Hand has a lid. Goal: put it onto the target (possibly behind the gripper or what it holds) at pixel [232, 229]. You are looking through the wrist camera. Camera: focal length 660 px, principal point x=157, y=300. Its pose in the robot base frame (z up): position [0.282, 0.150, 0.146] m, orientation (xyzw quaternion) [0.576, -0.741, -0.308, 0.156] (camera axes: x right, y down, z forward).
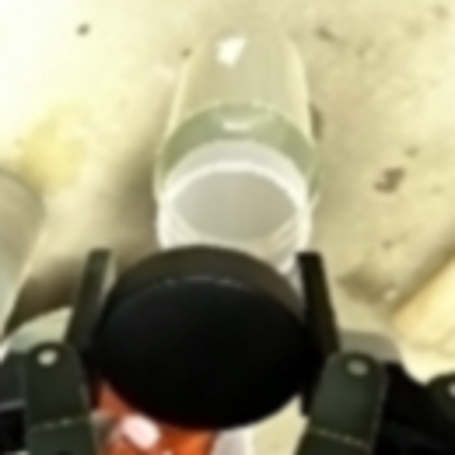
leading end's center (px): x=203, y=329
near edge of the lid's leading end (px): x=209, y=244
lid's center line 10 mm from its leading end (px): x=200, y=358
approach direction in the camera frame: [0.12, -0.64, 0.76]
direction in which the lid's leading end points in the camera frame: [0.11, -0.63, 0.77]
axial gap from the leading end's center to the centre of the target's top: 0.0287 m
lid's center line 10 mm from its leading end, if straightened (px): x=200, y=358
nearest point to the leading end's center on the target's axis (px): x=227, y=298
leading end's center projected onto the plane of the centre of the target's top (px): x=210, y=259

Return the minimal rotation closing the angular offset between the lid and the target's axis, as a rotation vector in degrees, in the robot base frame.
[-1, 0, 0]

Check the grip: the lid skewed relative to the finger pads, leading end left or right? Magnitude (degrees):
right, 1.5°

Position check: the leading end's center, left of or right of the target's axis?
left

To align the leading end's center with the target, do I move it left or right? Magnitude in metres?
right, 0.0051 m

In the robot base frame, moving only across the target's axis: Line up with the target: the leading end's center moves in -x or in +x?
+x

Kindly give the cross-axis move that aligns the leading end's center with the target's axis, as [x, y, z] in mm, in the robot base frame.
[8.4, -7.9, 0.0]

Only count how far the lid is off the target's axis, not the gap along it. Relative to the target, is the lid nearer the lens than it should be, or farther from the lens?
Farther
